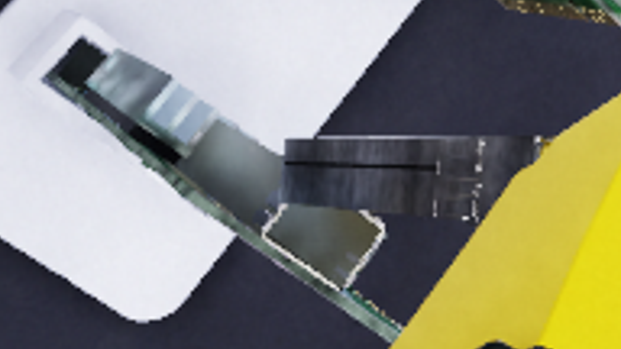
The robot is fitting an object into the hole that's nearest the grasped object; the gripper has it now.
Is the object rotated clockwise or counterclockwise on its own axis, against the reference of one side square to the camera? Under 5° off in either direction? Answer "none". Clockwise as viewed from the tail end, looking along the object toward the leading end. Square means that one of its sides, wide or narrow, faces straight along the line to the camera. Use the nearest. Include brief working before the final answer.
Across its leading end, its midline runs from [322, 204] to [329, 141]
Square to the camera, that would run from [322, 204] to [328, 141]
So it's rolled about 1° clockwise
So: none

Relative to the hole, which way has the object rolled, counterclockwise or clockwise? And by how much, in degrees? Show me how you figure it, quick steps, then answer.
Across its leading end, its midline runs from [322, 204] to [329, 141]
Matched to the hole, that would run from [308, 199] to [342, 146]
So it's rolled about 30° counterclockwise
So: 30° counterclockwise

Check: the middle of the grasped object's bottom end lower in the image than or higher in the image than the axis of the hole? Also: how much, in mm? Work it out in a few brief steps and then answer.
Leading end at [325, 172], hole at [325, 232]
Gap along the axis ≈ 1.3 mm
Pushed straight in, it lands at [322, 170]
Its miss has a component of 62.5 px up in the image
Scale that way ≈ 7.3 px/mm
Offset = 62.5 / 7.3 = 8.6 mm
So: 8.6 mm higher

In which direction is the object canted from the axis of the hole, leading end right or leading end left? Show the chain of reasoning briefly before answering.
Leading end at [325, 172]
30 mm back along its center line: [443, 177]
If it were straight, that would be at [416, 223]
The difference has a component of 29.0 px right
At about 8.11 px/mm, that's 29.0 / 8.11 = 3.6 mm
Its tail end leans asin(3.6 / 30) = 7° that way, so its leading end points left
So: Left

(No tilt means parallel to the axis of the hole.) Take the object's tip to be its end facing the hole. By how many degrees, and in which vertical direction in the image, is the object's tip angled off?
9° down
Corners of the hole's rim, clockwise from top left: [309, 174], [383, 229], [340, 290], [263, 236]
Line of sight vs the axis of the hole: 25°
